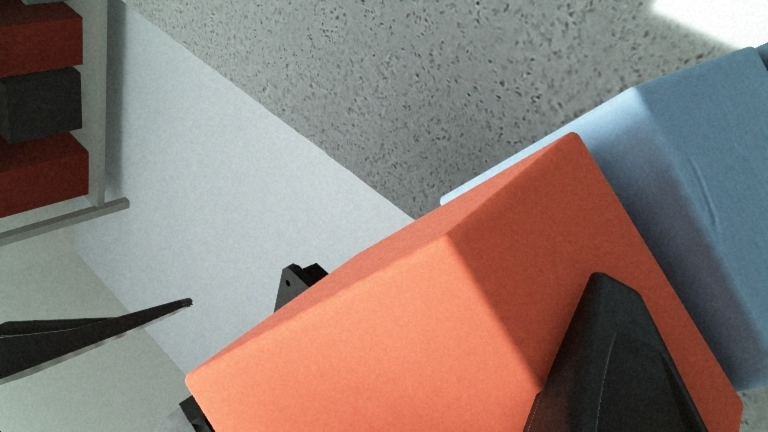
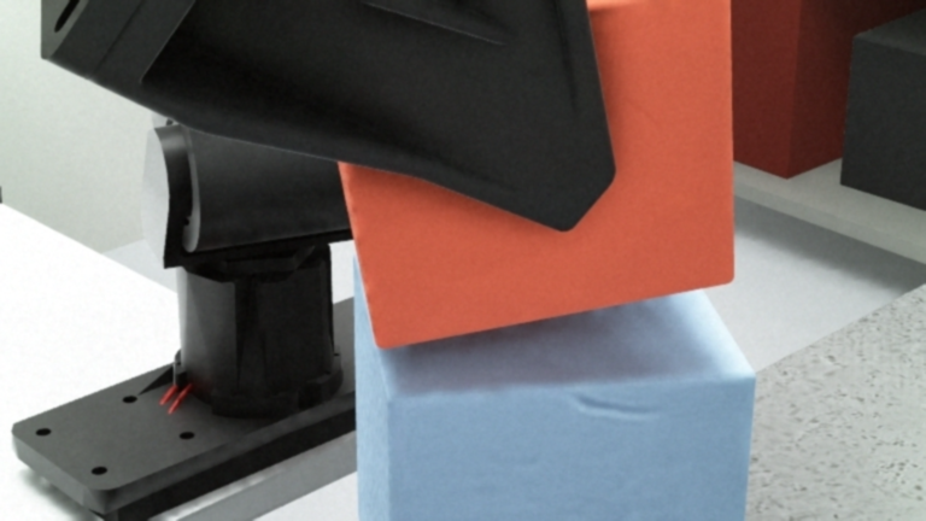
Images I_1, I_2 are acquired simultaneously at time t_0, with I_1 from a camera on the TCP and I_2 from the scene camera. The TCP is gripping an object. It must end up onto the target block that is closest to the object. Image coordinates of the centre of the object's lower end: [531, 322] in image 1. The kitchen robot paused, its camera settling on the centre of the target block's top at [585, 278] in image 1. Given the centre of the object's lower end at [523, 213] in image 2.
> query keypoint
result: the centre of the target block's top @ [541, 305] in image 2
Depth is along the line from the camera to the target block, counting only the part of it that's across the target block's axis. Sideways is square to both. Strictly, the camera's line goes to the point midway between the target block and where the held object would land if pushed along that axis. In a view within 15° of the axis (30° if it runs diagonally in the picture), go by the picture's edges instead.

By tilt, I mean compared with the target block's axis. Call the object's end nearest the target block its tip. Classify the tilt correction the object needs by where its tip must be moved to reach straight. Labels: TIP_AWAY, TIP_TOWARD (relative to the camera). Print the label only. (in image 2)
TIP_TOWARD
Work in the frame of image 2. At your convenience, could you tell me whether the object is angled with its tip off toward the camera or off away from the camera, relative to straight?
Away
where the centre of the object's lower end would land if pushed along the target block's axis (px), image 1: [571, 296]
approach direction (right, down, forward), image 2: [-0.01, 0.91, 0.41]
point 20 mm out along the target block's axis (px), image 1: [527, 315]
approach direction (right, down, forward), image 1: [0.70, -0.28, 0.66]
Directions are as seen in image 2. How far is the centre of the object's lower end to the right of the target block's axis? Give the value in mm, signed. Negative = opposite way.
-3.3
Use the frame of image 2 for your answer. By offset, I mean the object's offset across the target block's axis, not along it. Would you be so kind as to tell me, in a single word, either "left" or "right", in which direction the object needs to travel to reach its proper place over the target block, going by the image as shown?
right
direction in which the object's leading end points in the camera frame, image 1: [0.48, -0.32, 0.82]
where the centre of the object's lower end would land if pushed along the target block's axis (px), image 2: [521, 293]
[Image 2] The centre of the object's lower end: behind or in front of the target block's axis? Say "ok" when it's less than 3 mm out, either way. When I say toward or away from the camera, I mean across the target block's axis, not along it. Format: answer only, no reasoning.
behind
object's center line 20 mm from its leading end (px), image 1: [492, 373]
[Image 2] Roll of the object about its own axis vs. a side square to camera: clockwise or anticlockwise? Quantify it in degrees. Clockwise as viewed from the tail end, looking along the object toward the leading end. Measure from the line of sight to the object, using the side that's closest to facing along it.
8 degrees anticlockwise
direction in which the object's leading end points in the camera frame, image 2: [0.10, 0.78, 0.62]
